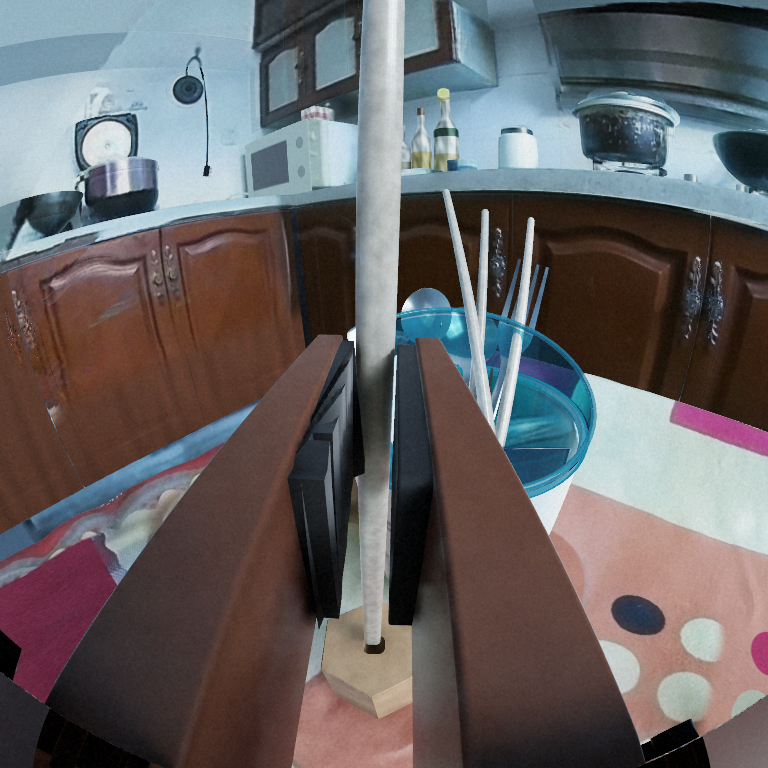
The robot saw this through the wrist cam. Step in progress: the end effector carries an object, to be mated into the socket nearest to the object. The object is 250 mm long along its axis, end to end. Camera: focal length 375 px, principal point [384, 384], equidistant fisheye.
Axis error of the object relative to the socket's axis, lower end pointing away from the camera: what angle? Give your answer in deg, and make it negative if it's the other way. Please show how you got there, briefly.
Lower end at [372, 638]
50 mm back along its center line: [372, 588]
If it were straight, that would be at [361, 575]
The difference has a component of 14.0 px nearer to the camera
At about 2.44 px/mm, that's 14.0 / 2.44 = 5.7 mm
Its top leans asin(5.7 / 50) = 7° that way, so its lower end points further from the camera
Final answer: +7
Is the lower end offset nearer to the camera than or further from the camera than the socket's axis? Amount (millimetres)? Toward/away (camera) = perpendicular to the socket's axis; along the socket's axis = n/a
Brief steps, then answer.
Lower end at [372, 638], socket at [374, 644]
Gap along the axis ≈ 5.6 mm
Pushed straight in, it lands at [373, 643]
Its miss has a component of 1.7 px further from the camera
Scale that way ≈ 1.93 px/mm
Offset = 1.7 / 1.93 = 0.9 mm
Final answer: Further, 0.9 mm
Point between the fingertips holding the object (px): [377, 408]
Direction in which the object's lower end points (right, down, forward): [-0.03, 0.85, 0.52]
